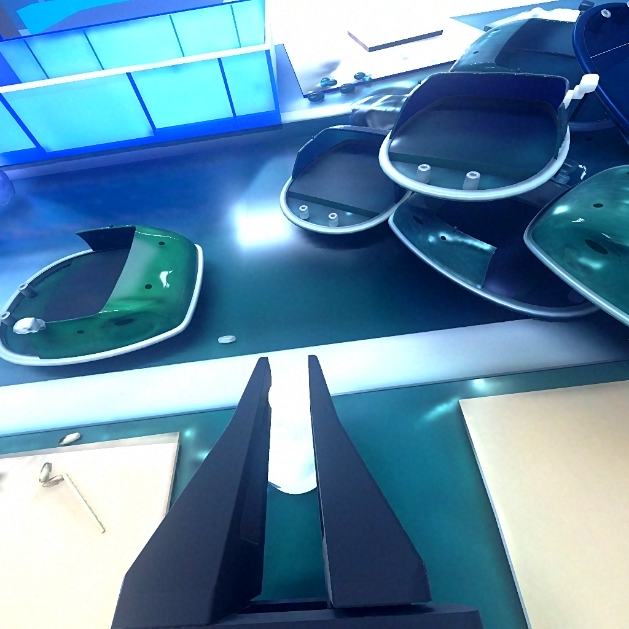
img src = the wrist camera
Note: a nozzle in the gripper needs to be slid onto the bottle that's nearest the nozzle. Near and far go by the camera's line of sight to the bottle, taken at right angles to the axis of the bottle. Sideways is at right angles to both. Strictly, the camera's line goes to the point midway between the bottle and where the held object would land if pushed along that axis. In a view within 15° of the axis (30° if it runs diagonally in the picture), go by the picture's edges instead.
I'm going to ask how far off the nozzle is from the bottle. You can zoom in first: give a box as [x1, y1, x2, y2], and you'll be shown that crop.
[220, 330, 360, 470]
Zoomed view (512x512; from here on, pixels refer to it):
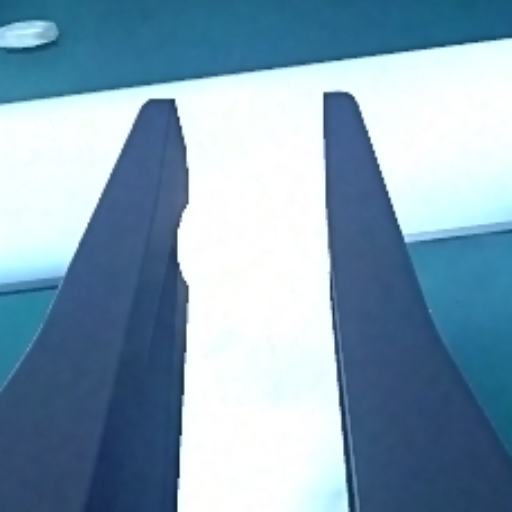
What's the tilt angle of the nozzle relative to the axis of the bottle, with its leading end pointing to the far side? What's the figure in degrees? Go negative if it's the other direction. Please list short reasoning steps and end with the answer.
Leading end at [262, 258]
30 mm back along its center line: [240, 222]
If it were straight, that would be at [215, 141]
The difference has a component of 77.4 px to the near side
At about 9.26 px/mm, that's 77.4 / 9.26 = 8.4 mm
Its top leans asin(8.4 / 30) = 16° that way, so its leading end points to the far side
Answer: 16
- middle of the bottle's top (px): [213, 318]
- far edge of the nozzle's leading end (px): [230, 194]
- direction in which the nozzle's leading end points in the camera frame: [0.01, 0.37, 0.93]
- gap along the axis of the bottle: 11.9 mm
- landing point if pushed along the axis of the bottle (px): [277, 294]
